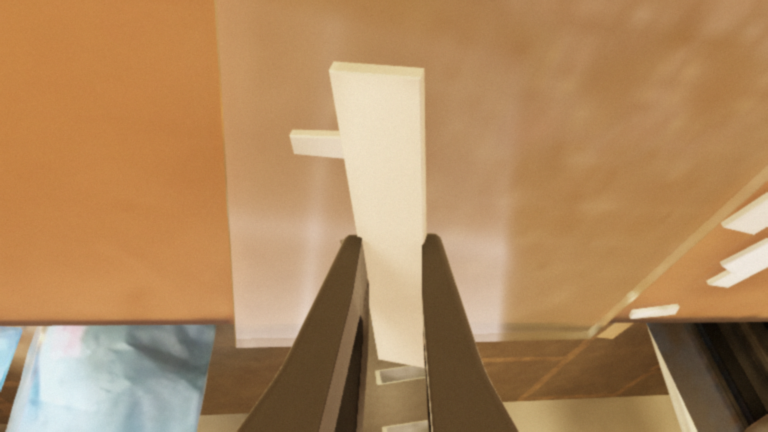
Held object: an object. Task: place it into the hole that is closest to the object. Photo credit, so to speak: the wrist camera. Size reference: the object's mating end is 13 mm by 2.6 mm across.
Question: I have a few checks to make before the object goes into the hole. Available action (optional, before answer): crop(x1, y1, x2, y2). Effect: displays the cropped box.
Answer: crop(360, 280, 500, 420)
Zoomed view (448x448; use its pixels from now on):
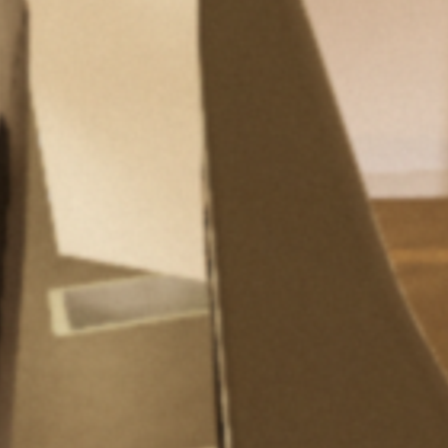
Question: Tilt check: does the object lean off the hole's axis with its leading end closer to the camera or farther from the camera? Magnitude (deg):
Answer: Closer, 4.9°
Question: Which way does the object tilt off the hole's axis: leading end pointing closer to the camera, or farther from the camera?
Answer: Closer
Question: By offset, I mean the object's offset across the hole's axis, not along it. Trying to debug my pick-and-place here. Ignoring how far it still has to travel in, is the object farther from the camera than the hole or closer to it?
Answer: Farther
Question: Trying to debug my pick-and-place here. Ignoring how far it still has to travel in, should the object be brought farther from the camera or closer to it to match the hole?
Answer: Closer
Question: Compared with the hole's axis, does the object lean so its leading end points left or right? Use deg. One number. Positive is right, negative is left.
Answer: 0.0
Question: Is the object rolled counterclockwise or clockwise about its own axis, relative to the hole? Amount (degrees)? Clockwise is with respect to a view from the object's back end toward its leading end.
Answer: Clockwise, 21.0°
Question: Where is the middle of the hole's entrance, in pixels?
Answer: (147, 298)
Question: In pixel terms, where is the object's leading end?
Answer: (137, 255)
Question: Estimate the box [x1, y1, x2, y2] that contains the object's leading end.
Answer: [57, 226, 218, 284]
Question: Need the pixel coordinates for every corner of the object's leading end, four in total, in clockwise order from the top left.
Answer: (65, 226), (218, 255), (212, 284), (57, 254)
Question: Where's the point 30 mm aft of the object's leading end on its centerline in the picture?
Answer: (114, 47)
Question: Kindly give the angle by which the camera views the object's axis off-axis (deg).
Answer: 27.1°
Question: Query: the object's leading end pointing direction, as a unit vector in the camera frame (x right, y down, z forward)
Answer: [0.08, 0.68, 0.73]
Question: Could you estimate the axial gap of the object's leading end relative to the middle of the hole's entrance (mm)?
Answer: 2 mm
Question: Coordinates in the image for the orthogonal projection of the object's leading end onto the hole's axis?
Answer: (145, 287)
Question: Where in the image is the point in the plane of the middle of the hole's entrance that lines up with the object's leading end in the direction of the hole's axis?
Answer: (139, 266)
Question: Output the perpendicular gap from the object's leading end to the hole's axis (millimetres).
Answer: 3 mm
